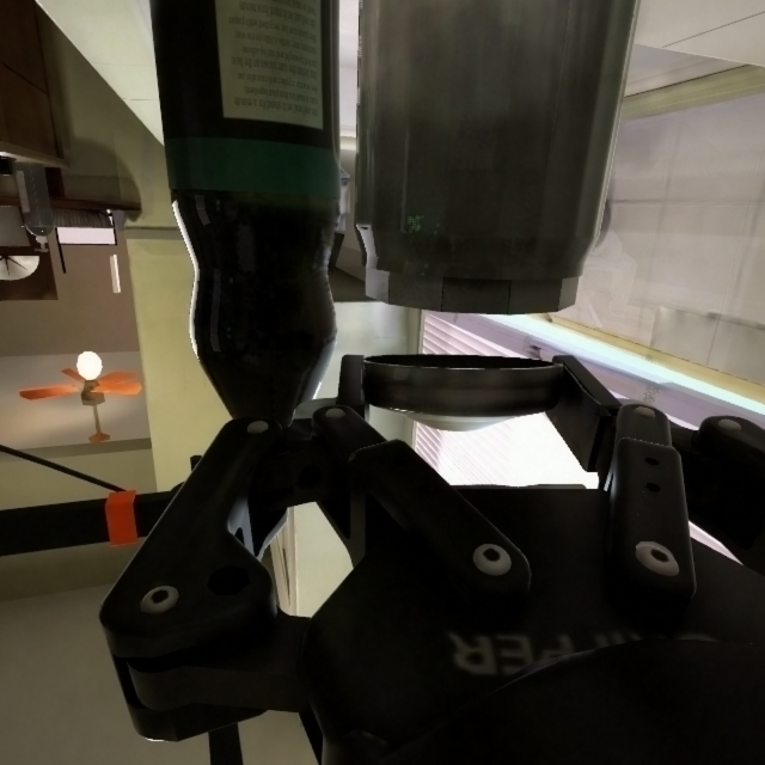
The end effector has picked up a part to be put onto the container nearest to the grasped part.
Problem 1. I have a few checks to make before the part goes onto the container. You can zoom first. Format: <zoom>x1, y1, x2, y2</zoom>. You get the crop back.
<zoom>280, 200, 630, 550</zoom>
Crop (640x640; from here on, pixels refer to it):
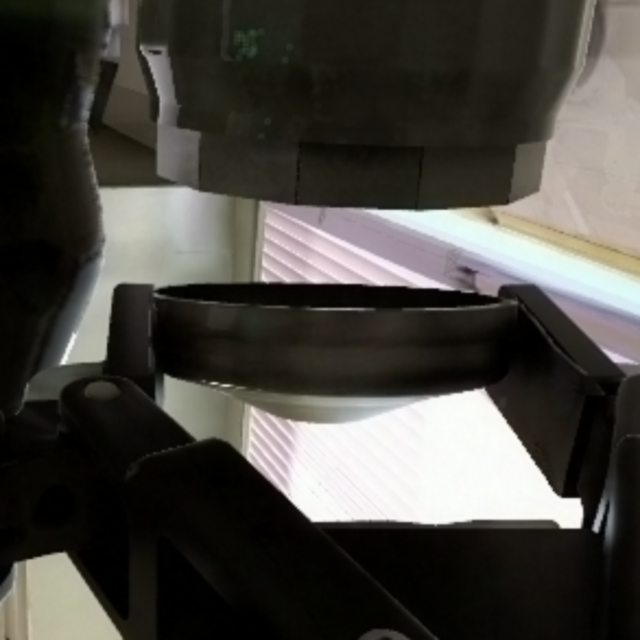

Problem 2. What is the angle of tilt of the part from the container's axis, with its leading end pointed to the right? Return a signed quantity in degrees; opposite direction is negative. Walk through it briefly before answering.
Leading end at x=324, y=293
20 mm back along its center line: x=320, y=400
If it were straight, that would be at x=315, y=393
The difference has a component of 6.2 px to the right
At about 5.33 px/mm, that's 6.2 / 5.33 = 1.2 mm
Its tail end leans asin(1.2 / 20) = 3° that way, so its leading end points to the left
Answer: -3

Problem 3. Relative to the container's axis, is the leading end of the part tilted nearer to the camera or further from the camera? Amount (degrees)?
Further, 12°
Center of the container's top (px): x=340, y=177
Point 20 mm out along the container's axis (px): x=330, y=293
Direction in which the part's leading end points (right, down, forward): [0.02, -0.99, -0.12]

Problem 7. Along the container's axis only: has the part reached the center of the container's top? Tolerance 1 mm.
No
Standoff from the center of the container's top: 23.1 mm
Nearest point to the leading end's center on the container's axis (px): x=328, y=310
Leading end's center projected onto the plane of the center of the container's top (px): x=335, y=167
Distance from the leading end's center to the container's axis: 10.6 mm
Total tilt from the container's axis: 12°
